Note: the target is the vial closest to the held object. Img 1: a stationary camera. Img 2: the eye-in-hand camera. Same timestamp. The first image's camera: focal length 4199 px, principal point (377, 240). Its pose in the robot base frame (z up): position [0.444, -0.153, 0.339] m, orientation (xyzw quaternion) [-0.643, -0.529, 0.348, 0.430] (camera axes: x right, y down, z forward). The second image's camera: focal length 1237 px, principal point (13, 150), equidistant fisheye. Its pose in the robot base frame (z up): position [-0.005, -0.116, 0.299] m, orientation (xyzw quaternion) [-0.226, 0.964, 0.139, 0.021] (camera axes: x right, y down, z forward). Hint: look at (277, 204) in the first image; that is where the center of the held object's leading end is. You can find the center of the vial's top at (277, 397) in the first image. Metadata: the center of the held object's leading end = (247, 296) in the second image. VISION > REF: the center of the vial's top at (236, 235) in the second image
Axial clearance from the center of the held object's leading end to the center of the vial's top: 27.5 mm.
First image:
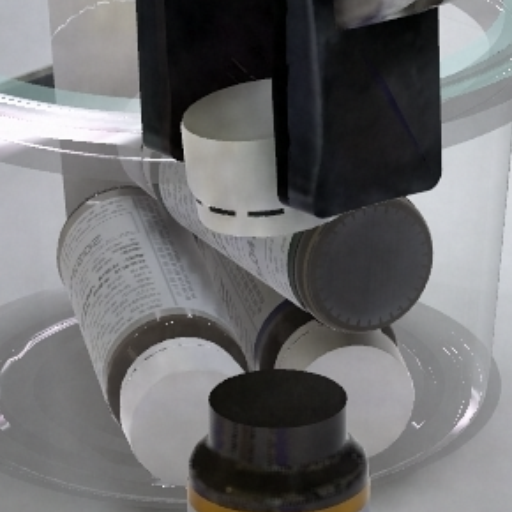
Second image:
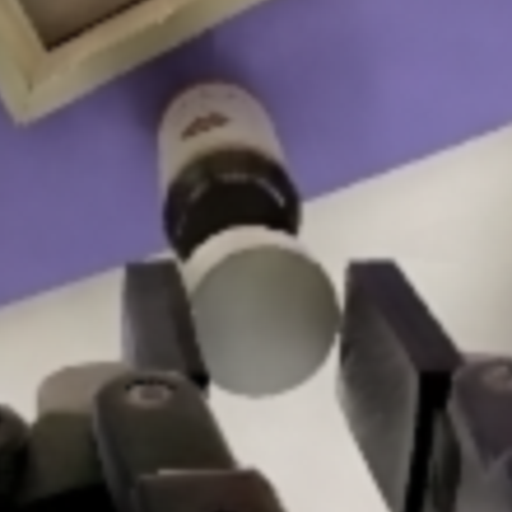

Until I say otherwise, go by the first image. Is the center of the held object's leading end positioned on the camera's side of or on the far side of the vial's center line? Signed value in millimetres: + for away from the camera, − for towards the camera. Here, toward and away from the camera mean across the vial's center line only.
-0.4

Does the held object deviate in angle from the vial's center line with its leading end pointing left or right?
Right

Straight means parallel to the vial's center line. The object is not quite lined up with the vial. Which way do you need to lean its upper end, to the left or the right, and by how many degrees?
To the right, 8°
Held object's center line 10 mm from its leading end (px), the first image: (266, 133)
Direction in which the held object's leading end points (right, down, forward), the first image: [0.13, 0.91, 0.39]
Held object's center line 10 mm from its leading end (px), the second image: (259, 316)
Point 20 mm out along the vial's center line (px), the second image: (245, 279)
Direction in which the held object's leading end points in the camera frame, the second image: [0.03, -0.14, 0.99]
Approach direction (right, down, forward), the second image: [0.10, -0.26, 0.96]
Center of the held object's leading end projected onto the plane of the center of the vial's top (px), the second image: (234, 234)
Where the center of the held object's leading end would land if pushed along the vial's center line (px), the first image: (278, 398)
